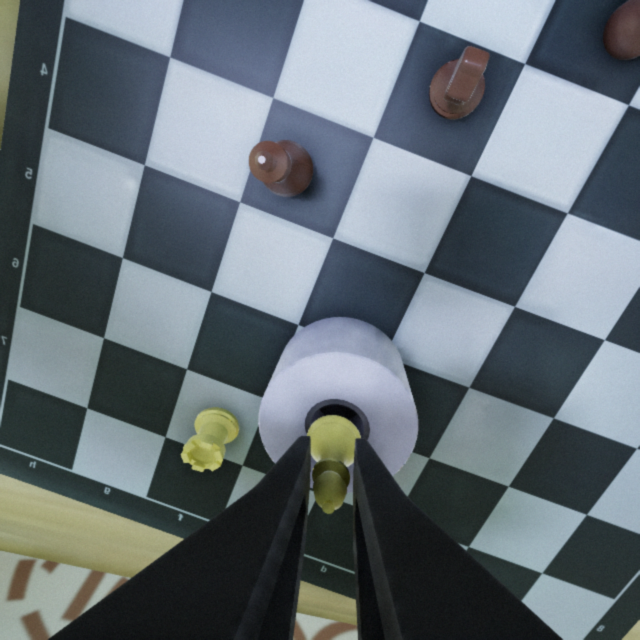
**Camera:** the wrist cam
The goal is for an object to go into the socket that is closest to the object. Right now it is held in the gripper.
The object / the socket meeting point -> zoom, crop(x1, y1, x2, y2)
crop(240, 340, 460, 560)
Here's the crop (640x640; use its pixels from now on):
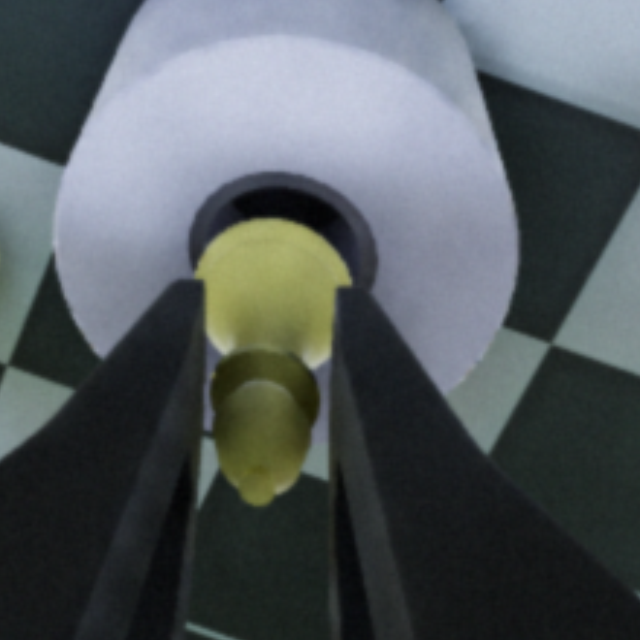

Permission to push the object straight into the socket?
Not yet. Swing the object's back end 6 degrees away from the camera, pivoting on its leading end. Shift the object 0.7 mm right. Then guide it straight in.

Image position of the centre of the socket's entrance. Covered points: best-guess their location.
(282, 255)

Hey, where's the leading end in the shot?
(273, 288)

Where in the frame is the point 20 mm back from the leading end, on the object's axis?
(269, 397)

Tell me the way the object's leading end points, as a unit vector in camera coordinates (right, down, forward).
[0.05, -0.20, 0.98]

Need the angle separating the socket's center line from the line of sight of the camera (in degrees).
32

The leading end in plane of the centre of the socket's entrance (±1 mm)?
No

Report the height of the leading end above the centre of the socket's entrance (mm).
6.9

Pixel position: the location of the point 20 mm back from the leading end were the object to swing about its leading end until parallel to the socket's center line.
(264, 416)

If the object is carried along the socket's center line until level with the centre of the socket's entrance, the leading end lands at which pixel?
(276, 253)
